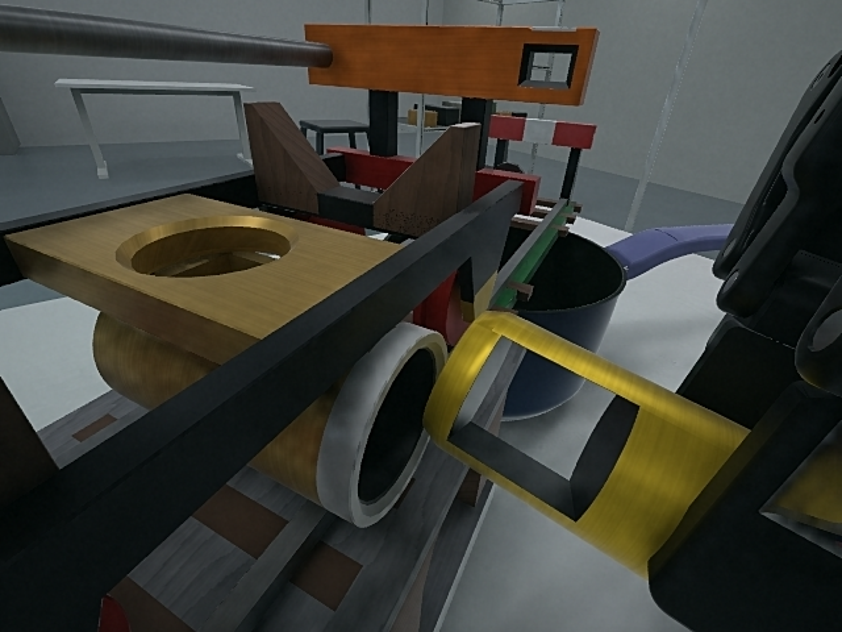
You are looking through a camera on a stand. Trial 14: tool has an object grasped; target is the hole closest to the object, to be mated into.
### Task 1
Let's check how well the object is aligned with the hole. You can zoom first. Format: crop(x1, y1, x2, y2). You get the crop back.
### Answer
crop(280, 122, 790, 632)
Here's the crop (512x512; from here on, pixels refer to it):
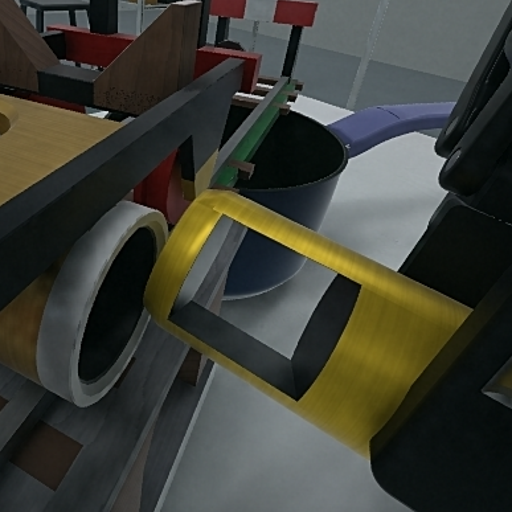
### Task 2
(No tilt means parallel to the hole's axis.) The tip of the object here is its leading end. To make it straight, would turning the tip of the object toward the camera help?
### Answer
No
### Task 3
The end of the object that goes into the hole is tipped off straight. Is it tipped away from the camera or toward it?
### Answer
toward
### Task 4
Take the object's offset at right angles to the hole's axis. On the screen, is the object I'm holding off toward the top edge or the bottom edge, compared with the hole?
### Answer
top
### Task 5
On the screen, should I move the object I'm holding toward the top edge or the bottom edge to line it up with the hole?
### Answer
bottom
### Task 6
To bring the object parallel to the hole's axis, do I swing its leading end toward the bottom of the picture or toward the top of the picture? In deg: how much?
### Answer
Down, 9°
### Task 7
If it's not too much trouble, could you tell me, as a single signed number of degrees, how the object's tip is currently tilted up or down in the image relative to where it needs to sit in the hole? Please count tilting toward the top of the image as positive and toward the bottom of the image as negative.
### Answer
+9°
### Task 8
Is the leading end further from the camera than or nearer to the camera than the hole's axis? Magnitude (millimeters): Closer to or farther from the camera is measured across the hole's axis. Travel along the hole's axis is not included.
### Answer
Further, 3.4 mm
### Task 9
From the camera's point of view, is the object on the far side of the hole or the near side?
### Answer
The far side
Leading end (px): (178, 247)
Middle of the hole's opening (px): (127, 304)
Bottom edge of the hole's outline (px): (94, 389)
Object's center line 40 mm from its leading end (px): (365, 353)
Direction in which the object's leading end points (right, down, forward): [-0.84, -0.45, 0.31]
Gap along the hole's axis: 5.1 mm
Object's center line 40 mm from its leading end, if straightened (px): (382, 321)
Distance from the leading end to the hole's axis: 15.2 mm
